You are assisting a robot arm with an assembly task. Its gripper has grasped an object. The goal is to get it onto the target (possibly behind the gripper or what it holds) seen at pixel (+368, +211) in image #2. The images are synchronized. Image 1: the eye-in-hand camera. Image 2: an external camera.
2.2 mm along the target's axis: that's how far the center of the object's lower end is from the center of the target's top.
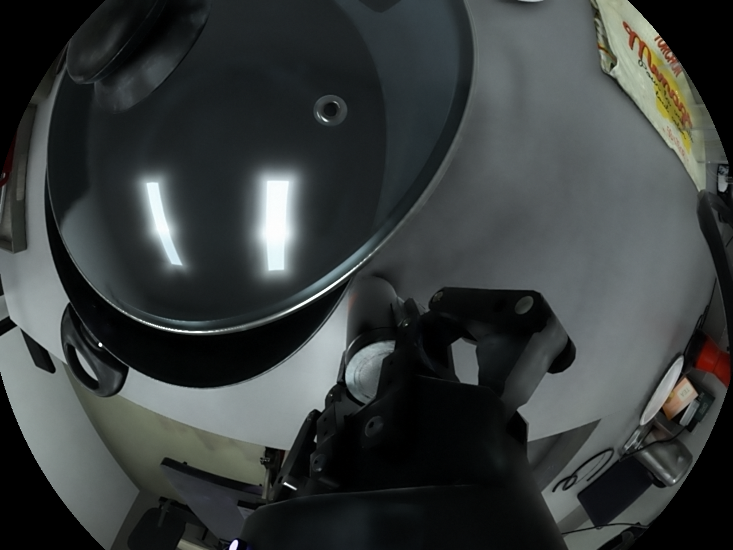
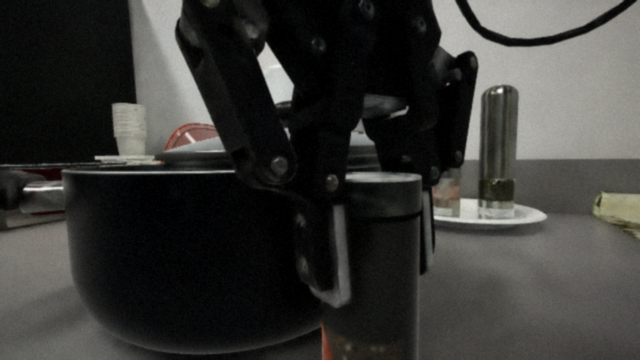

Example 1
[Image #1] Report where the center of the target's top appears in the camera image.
[383, 360]

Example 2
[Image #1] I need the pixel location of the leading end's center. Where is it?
[384, 362]

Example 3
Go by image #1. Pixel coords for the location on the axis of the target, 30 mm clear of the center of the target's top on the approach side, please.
[391, 398]

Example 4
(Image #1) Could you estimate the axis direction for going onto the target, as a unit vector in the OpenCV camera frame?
[-0.05, -0.27, 0.96]

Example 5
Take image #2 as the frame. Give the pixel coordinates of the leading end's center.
[369, 206]

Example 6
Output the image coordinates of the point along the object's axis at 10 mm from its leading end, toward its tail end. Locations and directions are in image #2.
[369, 182]

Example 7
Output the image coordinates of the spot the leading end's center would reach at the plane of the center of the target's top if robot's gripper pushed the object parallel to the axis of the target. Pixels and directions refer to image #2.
[369, 211]

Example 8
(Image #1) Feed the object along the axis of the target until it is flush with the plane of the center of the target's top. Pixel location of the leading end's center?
[384, 360]
